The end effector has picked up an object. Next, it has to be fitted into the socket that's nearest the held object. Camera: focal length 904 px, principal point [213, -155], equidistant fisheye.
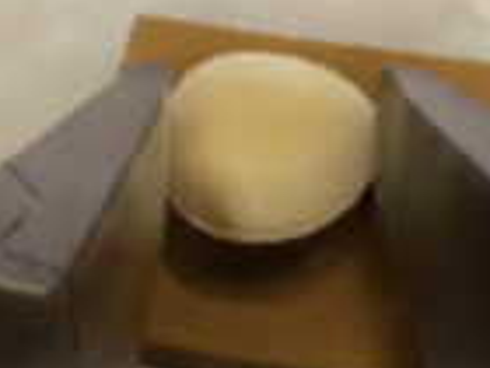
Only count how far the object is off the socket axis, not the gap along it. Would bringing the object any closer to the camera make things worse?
No
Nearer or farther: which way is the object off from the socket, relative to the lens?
Farther
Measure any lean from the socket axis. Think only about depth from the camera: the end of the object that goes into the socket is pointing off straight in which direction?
Toward the camera
